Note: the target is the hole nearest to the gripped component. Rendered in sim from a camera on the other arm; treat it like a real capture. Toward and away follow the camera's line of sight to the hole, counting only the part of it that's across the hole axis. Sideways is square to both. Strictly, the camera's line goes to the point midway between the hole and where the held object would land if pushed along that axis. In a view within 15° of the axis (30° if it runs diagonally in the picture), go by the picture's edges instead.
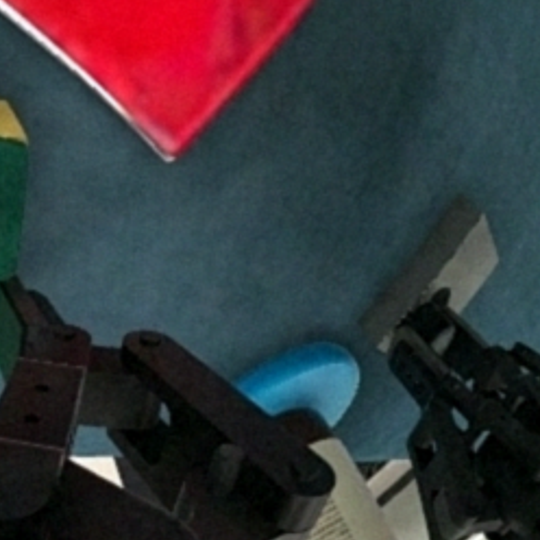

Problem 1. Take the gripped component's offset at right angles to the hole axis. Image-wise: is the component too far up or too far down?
Too far down
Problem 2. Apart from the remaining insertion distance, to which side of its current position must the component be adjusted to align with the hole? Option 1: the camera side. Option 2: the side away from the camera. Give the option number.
2
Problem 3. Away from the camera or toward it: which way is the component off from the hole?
toward
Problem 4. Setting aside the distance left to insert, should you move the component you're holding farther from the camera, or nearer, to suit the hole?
Farther
